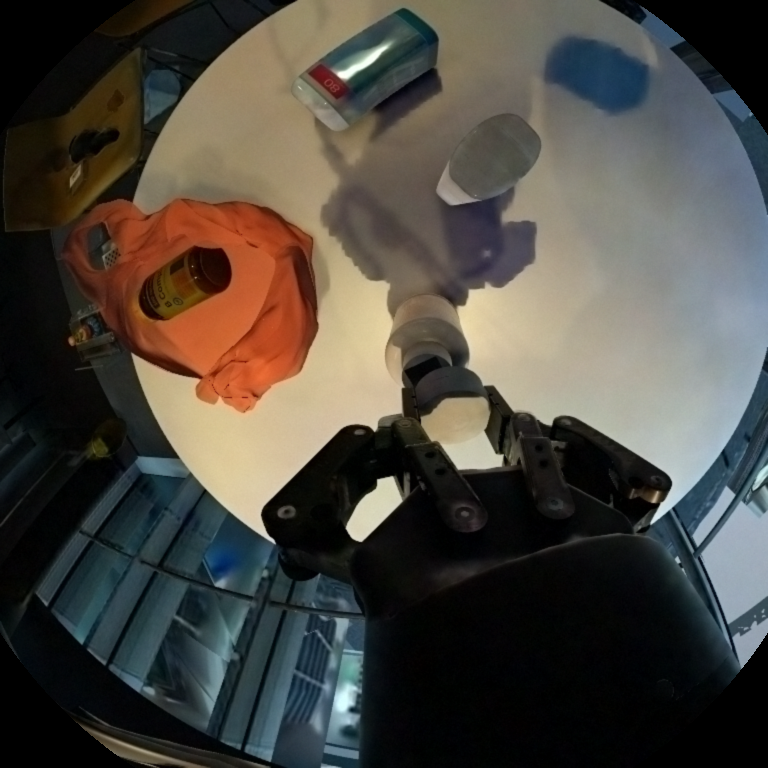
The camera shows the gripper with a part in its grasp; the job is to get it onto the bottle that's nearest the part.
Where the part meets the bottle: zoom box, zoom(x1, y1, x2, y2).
zoom(390, 310, 550, 470)
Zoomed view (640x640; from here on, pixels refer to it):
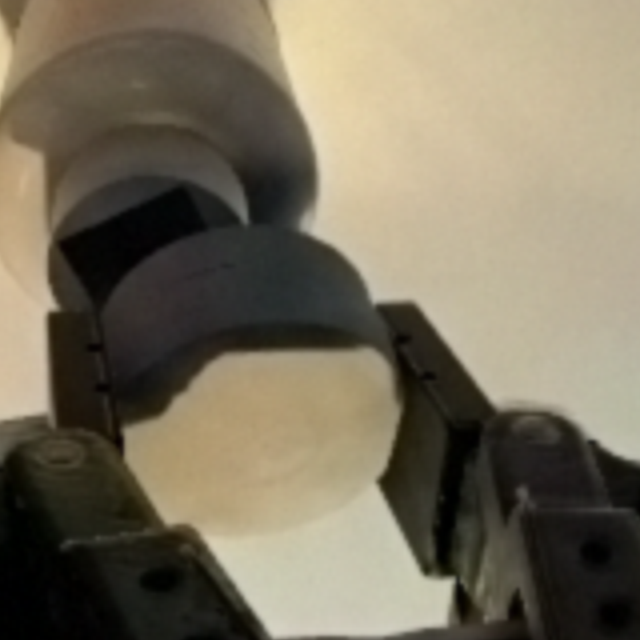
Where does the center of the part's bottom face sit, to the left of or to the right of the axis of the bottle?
right
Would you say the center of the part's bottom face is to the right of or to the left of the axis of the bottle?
right
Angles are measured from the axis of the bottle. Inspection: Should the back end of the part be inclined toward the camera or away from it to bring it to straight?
The back end should be inclined 9.9° toward the camera.
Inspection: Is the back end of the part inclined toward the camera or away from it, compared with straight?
The back end is inclined 9.9° away from the camera.
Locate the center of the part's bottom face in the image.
[235, 338]
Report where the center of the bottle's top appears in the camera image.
[151, 270]
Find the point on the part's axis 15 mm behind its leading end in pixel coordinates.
[252, 417]
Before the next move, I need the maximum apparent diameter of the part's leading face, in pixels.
280 px
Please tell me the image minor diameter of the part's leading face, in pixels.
206 px
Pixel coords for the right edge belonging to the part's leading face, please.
[372, 321]
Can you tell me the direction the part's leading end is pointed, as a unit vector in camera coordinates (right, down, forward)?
[0.01, -0.64, 0.77]
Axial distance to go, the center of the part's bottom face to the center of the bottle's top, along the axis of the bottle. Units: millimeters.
19 mm
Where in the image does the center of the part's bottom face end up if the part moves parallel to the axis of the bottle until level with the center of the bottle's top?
[227, 269]
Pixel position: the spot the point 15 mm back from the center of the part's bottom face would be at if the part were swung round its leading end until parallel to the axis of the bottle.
[243, 402]
